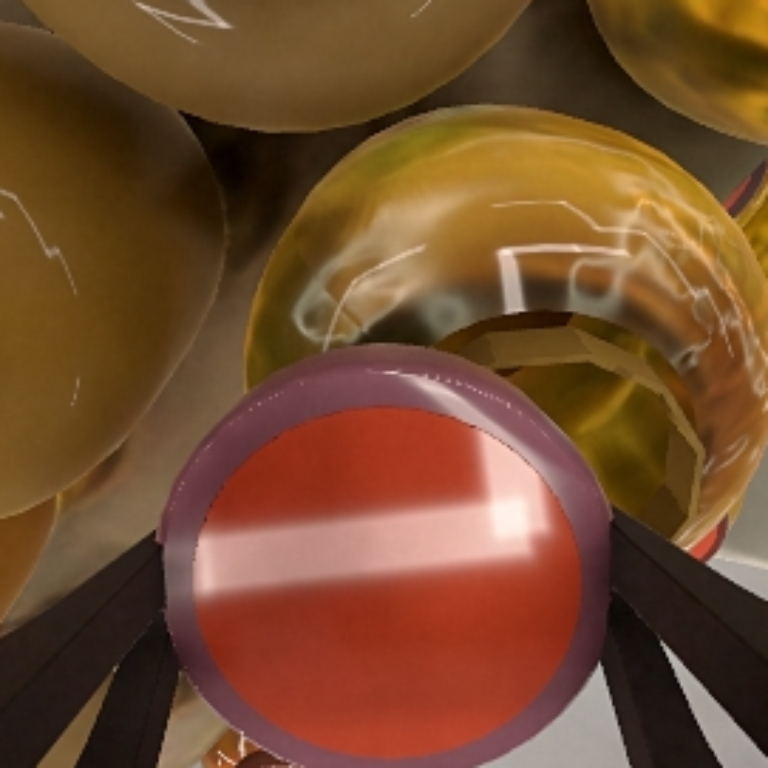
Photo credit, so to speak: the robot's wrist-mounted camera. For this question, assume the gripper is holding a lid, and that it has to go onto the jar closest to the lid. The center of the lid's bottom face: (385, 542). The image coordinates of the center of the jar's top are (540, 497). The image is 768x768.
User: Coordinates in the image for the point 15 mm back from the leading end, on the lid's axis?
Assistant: (386, 592)

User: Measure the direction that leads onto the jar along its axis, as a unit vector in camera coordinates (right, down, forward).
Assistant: [0.01, -0.41, 0.91]

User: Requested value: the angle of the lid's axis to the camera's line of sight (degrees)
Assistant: 29 deg

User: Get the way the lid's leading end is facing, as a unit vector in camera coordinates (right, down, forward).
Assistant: [0.01, -0.18, 0.98]

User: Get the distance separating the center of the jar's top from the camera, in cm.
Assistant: 12.9 cm

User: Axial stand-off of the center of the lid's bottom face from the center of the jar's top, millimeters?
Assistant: 11.6 mm

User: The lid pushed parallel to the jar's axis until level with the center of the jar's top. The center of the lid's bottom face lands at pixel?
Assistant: (385, 499)

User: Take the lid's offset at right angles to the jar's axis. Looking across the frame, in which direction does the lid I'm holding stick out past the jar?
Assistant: To the left.

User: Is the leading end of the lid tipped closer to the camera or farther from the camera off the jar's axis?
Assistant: farther

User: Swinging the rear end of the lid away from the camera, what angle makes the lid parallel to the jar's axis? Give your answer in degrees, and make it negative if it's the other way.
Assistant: 13
